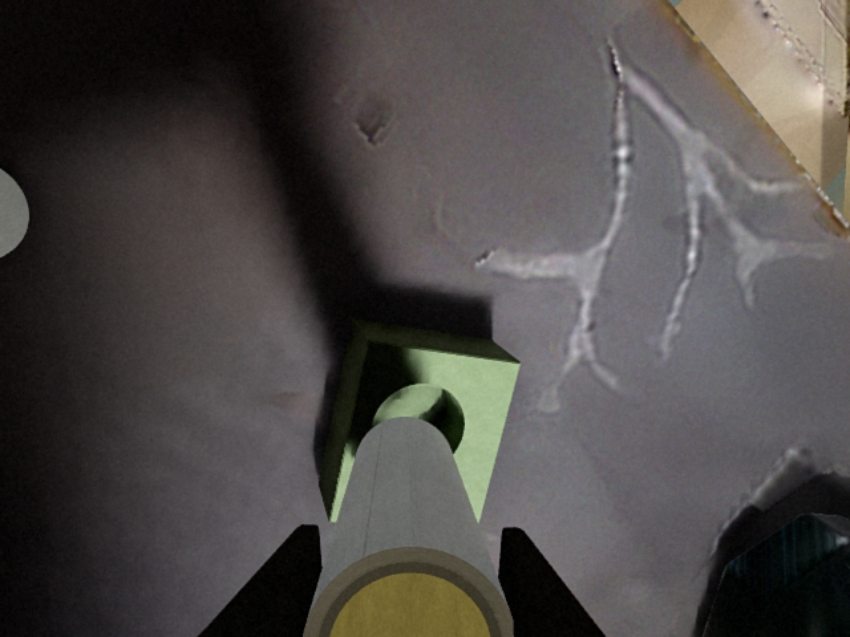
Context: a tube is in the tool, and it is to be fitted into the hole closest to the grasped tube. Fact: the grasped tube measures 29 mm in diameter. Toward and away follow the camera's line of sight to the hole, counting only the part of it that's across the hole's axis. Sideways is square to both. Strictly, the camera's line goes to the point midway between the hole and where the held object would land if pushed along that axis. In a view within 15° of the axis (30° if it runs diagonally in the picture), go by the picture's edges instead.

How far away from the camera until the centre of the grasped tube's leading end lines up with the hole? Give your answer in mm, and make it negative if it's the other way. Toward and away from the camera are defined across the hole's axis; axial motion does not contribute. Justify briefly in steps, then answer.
Leading end at (404, 466), hole at (418, 429)
Gap along the axis ≈ 10.9 mm
Pushed straight in, it lands at (395, 450)
Its miss has a component of 4.8 px farther from the camera
Scale that way ≈ 2.87 px/mm
Offset = 4.8 / 2.87 = 1.7 mm
=> -1.7
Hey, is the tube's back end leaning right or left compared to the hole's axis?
left
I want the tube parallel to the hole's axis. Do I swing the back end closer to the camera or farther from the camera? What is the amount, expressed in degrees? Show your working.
Leading end at (404, 466)
50 mm back along its center line: (405, 517)
If it were straight, that would be at (459, 565)
The difference has a component of 60.9 px closer to the camera
At about 3.74 px/mm, that's 60.9 / 3.74 = 16.3 mm
Its back end leans asin(16.3 / 50) = 19° that way, so its leading end points farther from the camera
=> farther, 19°
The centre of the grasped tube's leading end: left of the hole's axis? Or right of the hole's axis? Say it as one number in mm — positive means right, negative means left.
-9.2
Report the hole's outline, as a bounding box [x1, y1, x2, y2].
[370, 383, 464, 474]
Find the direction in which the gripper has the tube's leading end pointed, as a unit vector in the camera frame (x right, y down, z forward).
[-0.04, -0.02, 1.00]
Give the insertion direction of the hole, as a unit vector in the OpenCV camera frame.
[-0.28, -0.25, 0.93]
